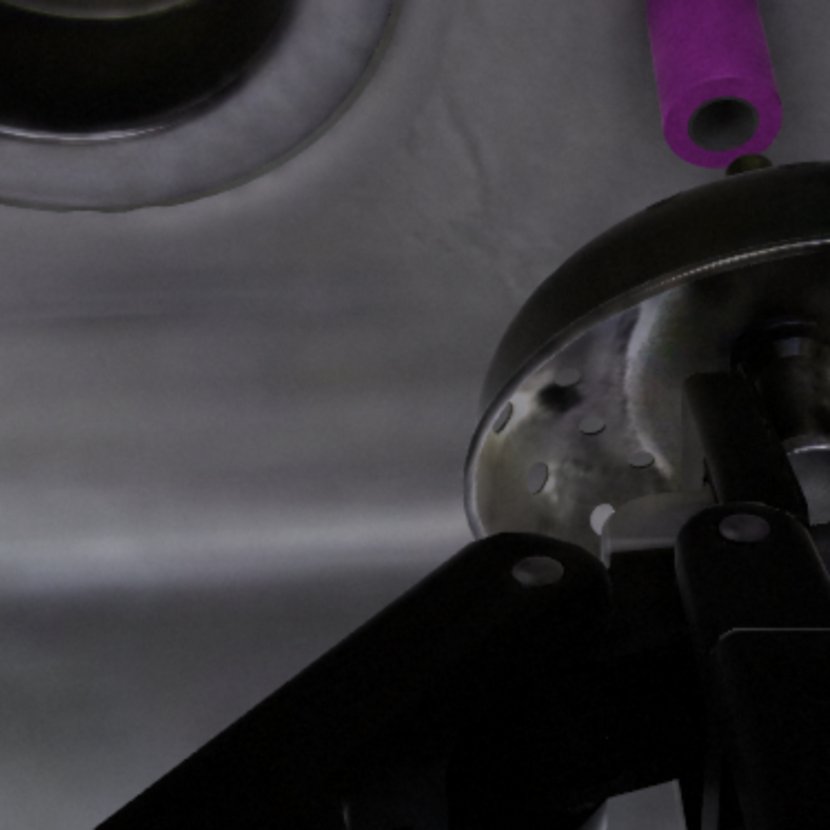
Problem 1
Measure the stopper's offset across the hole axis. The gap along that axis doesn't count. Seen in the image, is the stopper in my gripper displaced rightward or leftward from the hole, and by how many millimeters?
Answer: Rightward, 2.3 mm
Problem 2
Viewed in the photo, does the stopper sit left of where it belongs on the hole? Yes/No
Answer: No
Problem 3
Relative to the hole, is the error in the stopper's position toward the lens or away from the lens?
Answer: Toward the lens
